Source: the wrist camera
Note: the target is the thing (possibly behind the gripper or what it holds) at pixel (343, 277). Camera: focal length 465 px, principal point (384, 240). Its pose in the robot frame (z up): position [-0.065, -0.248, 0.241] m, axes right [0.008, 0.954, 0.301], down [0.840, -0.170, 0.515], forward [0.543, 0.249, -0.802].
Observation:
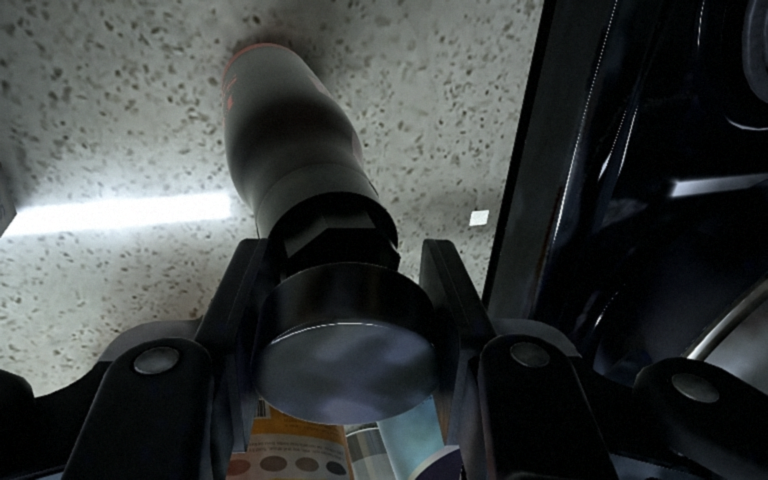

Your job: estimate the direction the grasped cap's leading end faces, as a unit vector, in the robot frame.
[-0.15, 0.24, -0.96]

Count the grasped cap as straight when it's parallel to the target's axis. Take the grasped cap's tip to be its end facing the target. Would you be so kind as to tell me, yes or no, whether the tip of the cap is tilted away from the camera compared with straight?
No

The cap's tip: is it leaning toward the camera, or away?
toward

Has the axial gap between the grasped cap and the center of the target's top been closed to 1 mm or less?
No

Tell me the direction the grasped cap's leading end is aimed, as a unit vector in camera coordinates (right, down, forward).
[-0.06, -0.66, 0.75]

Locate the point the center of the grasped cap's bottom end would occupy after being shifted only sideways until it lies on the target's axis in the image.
(363, 328)

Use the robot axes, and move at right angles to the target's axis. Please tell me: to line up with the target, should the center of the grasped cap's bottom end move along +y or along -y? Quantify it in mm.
3 mm +y

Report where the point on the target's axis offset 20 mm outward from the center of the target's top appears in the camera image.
(368, 339)

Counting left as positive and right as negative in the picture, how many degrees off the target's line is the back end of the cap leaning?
16°

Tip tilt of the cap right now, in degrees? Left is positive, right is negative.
-16°

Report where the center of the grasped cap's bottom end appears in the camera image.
(348, 321)

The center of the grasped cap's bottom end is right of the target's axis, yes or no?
No

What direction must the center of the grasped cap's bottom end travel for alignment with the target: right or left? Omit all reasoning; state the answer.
Right

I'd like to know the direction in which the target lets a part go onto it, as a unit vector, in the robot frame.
[0.00, 0.00, -1.00]

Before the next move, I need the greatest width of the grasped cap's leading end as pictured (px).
174

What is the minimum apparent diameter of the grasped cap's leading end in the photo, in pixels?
111

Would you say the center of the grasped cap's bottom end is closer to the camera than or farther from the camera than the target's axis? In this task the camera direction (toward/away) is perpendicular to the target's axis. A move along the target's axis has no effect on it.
Closer

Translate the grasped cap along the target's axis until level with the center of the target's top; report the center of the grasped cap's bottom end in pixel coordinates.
(329, 270)

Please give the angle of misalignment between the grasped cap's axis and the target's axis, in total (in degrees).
17
